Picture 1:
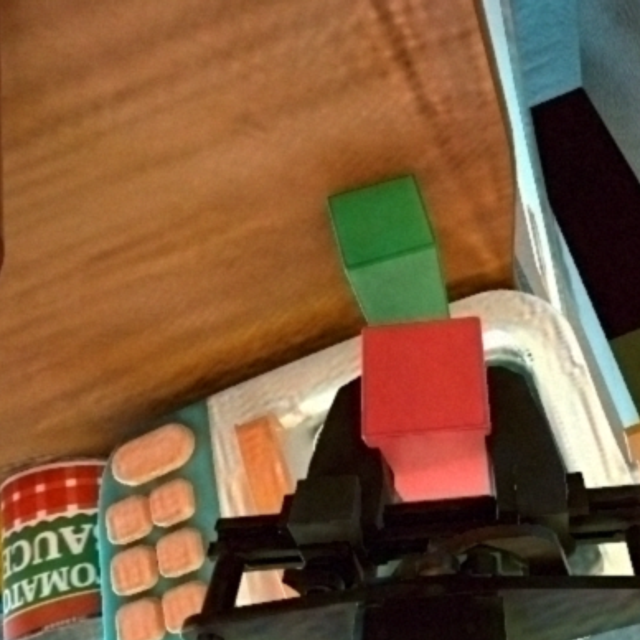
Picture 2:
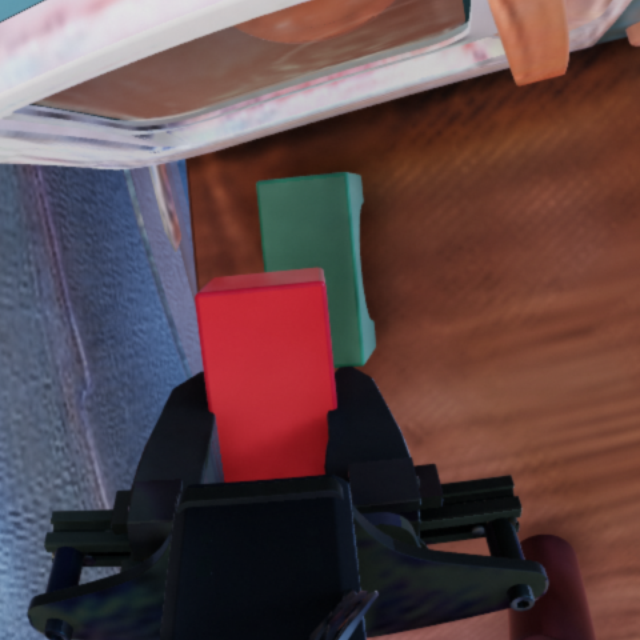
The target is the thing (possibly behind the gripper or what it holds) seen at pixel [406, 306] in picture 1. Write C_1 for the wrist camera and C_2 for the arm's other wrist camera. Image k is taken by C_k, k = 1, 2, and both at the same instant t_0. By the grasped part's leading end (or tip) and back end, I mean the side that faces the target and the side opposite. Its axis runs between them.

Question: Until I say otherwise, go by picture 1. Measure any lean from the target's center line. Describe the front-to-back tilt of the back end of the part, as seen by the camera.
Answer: Leaning toward the camera
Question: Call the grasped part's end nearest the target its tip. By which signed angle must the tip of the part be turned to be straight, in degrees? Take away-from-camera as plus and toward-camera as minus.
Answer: -2.0°
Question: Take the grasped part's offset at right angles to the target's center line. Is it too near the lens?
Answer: Yes
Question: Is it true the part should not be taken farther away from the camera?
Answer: No
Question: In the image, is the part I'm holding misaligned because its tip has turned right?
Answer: Yes
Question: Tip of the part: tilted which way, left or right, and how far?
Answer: 12.2° to the right
